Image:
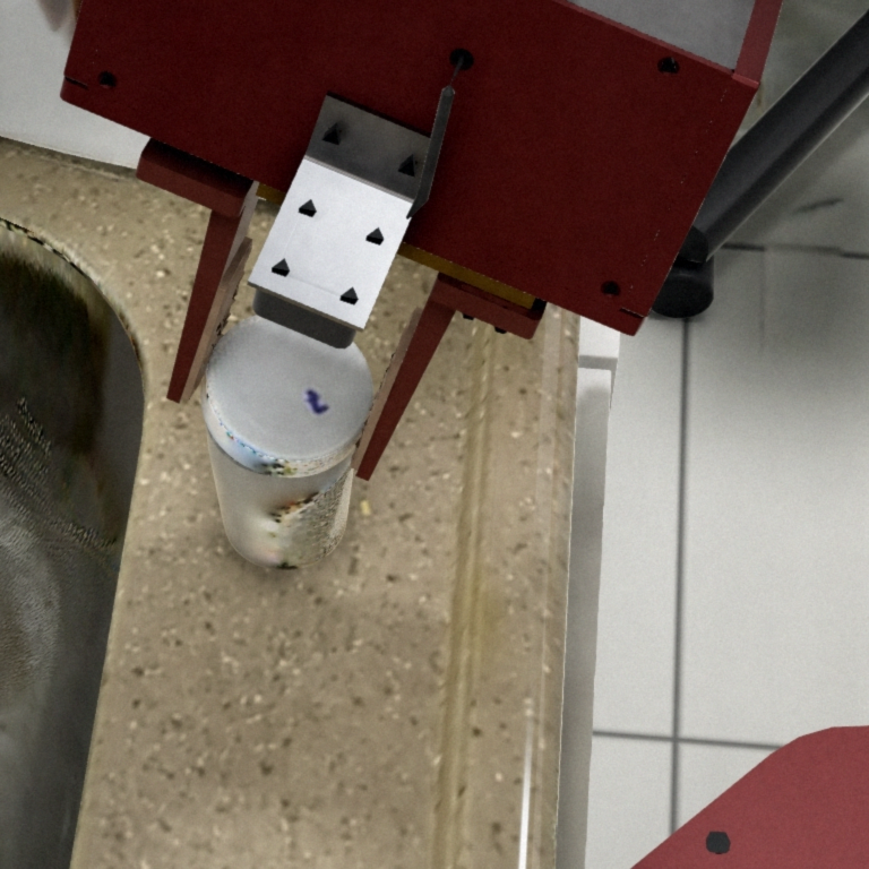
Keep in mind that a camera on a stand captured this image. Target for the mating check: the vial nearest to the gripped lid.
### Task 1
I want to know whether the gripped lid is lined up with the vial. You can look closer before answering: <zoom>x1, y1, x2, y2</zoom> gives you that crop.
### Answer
<zoom>140, 260, 420, 540</zoom>
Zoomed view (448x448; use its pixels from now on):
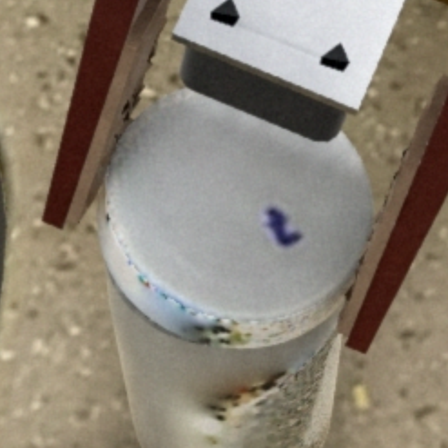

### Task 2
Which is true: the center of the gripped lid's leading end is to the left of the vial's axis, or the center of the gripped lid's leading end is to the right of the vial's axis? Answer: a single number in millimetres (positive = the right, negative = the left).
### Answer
1

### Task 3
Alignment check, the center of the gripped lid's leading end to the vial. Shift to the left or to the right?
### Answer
Left

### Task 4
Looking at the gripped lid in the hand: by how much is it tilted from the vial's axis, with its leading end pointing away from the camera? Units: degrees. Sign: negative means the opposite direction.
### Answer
8

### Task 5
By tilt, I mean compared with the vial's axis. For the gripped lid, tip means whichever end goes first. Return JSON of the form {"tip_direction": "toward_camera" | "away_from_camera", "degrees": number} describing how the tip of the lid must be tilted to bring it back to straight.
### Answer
{"tip_direction": "toward_camera", "degrees": 8}

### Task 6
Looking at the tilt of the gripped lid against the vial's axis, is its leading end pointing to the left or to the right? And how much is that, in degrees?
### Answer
Left, 9 degrees

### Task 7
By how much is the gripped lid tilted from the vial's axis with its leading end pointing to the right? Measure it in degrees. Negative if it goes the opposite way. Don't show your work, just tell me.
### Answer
-9

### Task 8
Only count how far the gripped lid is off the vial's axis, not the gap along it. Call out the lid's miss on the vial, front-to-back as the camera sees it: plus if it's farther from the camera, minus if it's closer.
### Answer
-1 mm

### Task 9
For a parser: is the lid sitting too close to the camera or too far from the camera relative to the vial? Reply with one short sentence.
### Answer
It is too close to the camera.

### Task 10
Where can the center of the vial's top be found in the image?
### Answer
[226, 242]

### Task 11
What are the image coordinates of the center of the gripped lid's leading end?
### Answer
[231, 226]

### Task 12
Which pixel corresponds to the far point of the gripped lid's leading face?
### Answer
[230, 107]

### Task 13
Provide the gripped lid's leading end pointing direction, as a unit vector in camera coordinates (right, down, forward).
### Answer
[-0.20, 0.43, 0.88]

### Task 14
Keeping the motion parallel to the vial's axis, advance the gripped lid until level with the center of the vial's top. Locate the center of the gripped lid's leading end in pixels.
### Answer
[231, 246]
